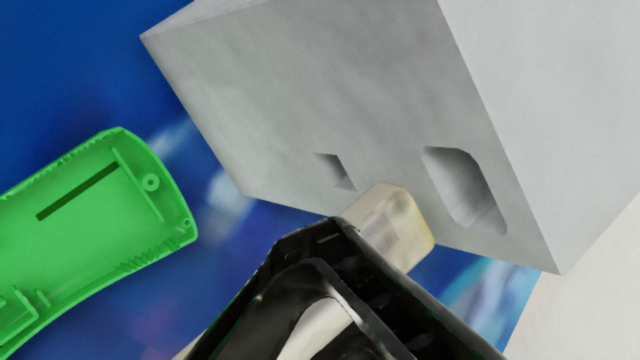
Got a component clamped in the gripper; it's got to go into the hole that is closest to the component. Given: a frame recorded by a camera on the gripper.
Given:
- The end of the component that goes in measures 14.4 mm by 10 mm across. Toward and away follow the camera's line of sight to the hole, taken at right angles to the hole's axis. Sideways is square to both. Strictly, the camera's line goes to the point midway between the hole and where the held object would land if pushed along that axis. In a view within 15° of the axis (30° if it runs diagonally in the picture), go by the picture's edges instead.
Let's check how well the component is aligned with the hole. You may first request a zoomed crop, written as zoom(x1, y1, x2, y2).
zoom(320, 70, 560, 310)
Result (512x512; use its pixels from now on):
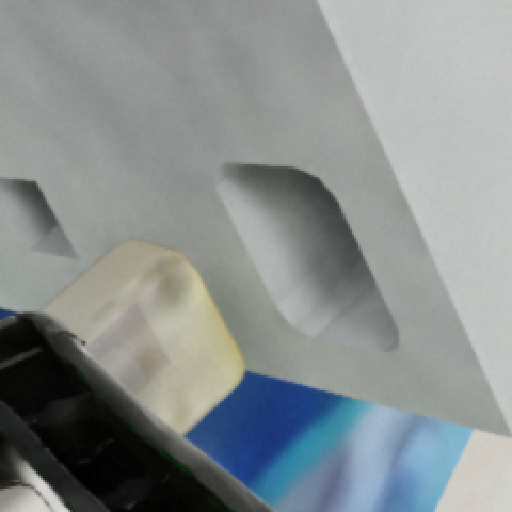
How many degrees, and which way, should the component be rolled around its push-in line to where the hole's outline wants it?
3° counterclockwise.
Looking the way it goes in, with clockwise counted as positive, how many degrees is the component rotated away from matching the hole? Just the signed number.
+3
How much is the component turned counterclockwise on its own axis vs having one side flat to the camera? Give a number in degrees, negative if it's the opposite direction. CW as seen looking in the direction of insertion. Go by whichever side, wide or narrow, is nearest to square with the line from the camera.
-34
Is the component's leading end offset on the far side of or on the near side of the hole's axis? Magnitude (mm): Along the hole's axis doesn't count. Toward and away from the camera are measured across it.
5.8 mm to the far side
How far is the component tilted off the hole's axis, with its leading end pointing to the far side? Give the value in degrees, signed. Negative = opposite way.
-5
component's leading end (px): [194, 298]
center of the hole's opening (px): [304, 257]
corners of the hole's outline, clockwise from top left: [201, 160], [322, 169], [412, 358], [289, 332]
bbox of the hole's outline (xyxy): [201, 160, 412, 358]
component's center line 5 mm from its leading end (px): [152, 335]
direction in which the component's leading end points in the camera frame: [0.73, -0.61, 0.29]
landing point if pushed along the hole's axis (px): [248, 248]
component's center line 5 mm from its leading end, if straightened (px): [154, 334]
